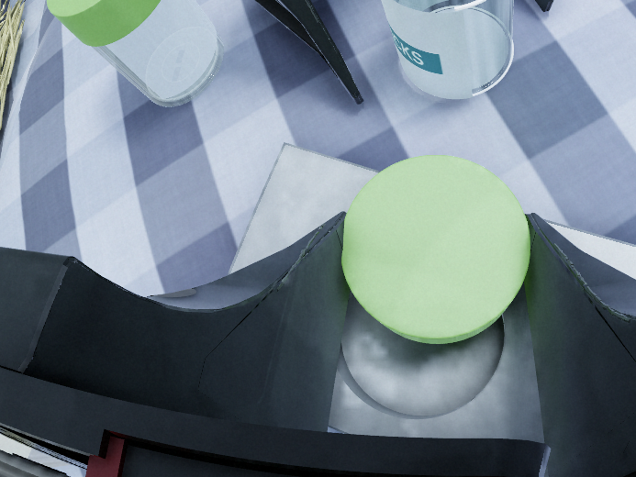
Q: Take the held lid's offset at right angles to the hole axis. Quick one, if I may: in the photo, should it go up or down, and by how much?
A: Down, 20.7 mm

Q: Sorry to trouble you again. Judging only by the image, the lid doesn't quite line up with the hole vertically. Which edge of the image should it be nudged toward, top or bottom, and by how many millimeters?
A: Bottom, 20.7 mm

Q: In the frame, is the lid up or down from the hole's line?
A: It's up from the line in the frame.

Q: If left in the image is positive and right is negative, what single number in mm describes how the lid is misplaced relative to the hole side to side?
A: -7.2 mm

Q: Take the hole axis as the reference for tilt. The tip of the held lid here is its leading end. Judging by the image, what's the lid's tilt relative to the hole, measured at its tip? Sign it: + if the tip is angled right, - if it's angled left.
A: -5°
